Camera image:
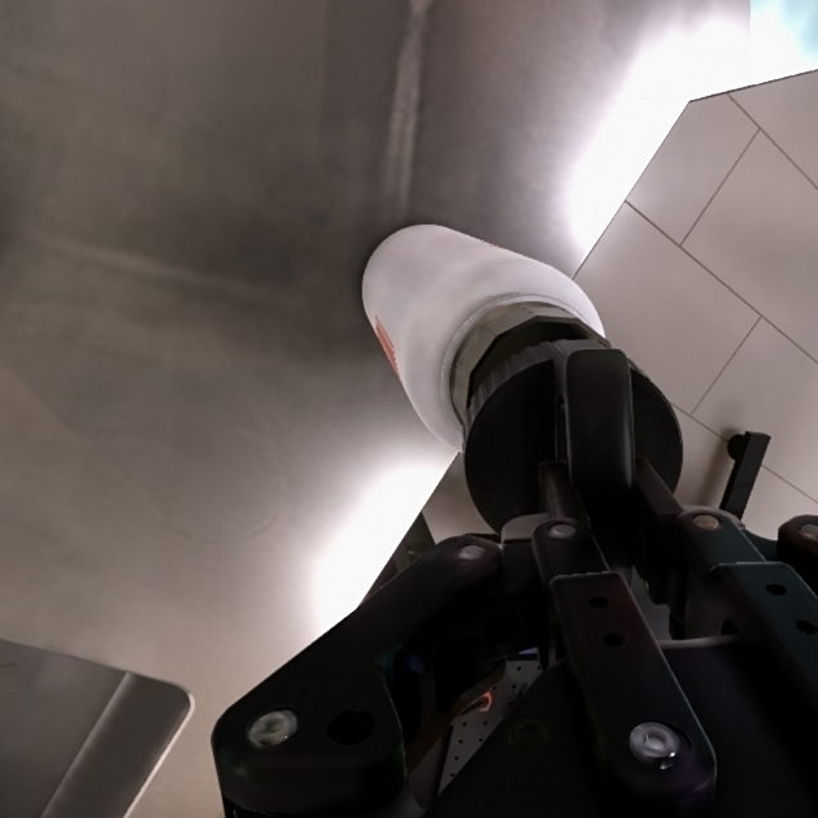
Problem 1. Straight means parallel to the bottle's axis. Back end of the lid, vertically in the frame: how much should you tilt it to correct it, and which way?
3°, down
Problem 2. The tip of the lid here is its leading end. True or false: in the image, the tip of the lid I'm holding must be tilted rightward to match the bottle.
False
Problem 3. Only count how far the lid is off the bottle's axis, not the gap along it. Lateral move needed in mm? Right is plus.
3.0 mm
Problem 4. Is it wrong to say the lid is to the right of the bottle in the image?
Yes
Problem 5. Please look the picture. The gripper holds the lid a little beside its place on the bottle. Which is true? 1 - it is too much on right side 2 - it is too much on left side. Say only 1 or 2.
2
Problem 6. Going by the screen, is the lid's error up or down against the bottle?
The error is down on the screen.
